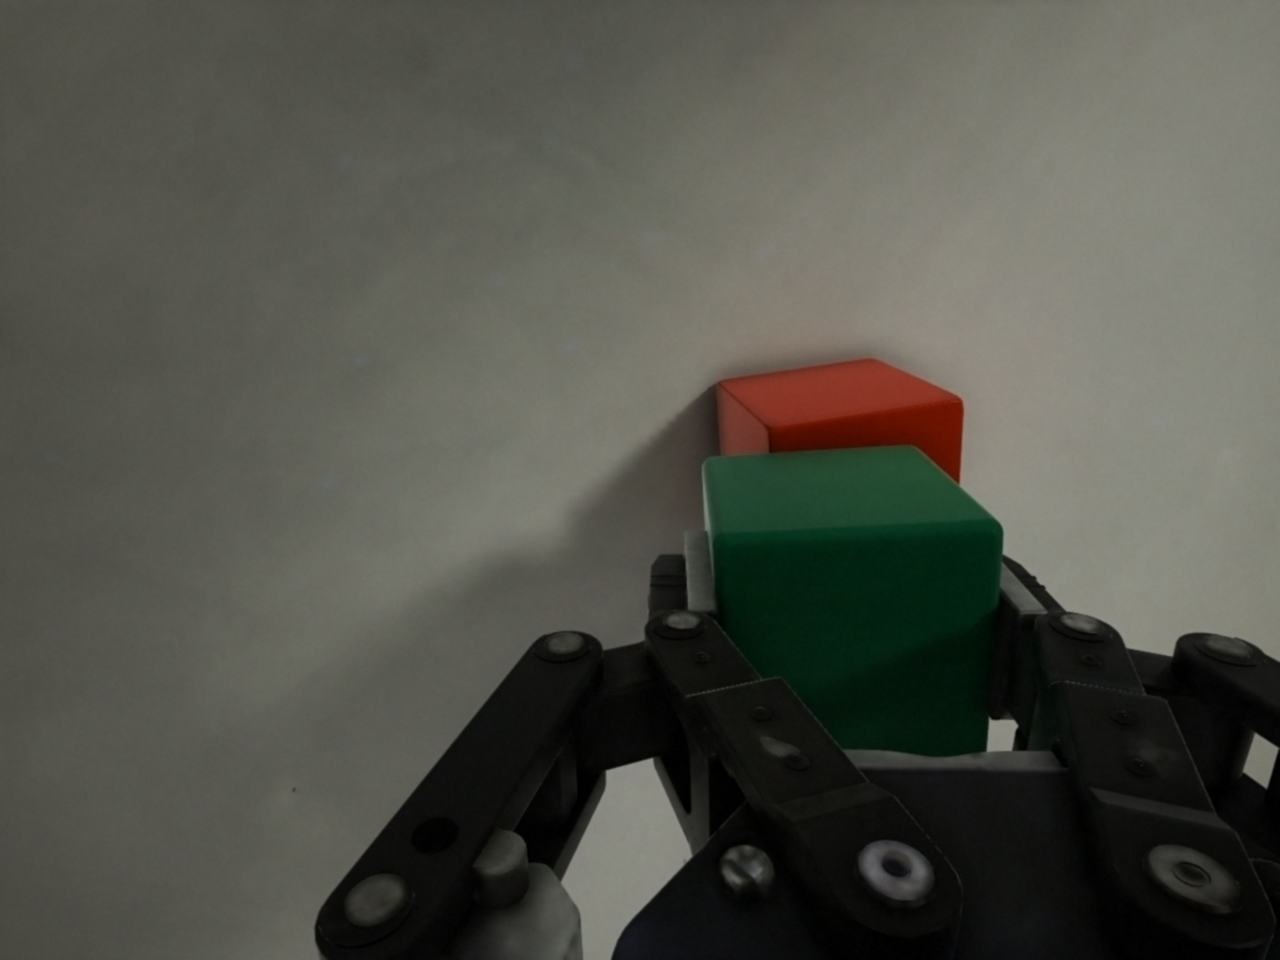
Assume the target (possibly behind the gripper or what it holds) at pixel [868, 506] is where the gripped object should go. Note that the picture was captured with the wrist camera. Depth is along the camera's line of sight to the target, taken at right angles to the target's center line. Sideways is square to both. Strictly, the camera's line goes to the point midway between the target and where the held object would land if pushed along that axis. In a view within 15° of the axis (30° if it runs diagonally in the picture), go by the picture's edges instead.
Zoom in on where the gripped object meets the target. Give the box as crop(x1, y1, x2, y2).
crop(480, 210, 1150, 880)
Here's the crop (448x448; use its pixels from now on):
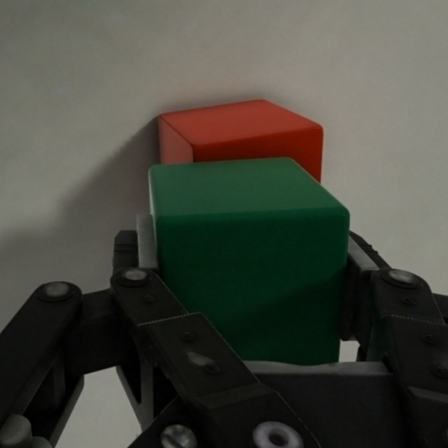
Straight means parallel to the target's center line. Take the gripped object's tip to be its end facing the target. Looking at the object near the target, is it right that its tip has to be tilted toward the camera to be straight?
Yes
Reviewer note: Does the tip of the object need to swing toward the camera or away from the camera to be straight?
The tip needs to swing 10° toward the camera.
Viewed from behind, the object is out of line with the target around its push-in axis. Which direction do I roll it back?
Counterclockwise
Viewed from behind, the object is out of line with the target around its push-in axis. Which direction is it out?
Clockwise
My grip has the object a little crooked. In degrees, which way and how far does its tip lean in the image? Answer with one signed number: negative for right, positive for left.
-6°
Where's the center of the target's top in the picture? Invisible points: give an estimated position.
[259, 198]
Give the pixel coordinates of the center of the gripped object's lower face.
[219, 227]
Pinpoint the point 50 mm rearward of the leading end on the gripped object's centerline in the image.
[250, 302]
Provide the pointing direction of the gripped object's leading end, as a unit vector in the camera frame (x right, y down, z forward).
[0.05, -0.31, 0.95]
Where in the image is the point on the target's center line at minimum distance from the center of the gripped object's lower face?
[266, 205]
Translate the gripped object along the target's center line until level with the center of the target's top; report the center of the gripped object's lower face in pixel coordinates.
[213, 220]
